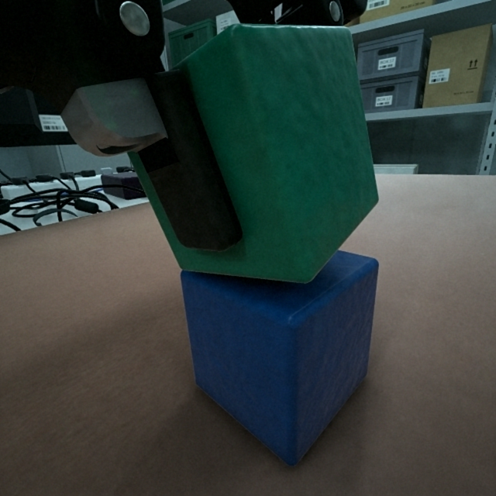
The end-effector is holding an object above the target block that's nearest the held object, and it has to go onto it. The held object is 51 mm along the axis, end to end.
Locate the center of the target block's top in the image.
(279, 263)

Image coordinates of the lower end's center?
(279, 238)

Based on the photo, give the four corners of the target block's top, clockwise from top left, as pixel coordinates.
(177, 268), (272, 233), (380, 257), (292, 322)

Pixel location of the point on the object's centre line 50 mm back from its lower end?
(227, 71)

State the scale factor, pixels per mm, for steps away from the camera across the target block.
1.2

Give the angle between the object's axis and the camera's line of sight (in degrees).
69.2°

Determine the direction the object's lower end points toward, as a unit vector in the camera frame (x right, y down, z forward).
[0.31, 0.88, 0.35]

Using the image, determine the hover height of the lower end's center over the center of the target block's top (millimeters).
9.1 mm

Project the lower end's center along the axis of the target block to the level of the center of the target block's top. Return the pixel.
(279, 263)

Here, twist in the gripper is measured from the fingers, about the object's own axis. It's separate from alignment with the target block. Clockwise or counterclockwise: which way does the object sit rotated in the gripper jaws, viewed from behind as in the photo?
Counterclockwise

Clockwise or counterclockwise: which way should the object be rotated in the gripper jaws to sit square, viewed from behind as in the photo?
Clockwise

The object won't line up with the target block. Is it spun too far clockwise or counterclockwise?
It's spun 4.9° too far counterclockwise.

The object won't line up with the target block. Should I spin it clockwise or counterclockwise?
Spin it 4.9° clockwise.

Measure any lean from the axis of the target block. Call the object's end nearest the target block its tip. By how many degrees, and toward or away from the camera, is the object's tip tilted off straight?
3.3 degrees, away from the camera.

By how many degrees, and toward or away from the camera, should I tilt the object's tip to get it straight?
3.3 degrees, toward the camera.

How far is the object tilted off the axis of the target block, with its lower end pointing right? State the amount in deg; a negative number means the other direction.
15.2

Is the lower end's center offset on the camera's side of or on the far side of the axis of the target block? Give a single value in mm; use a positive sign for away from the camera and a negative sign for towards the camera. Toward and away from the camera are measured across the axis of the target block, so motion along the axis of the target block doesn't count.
-0.6
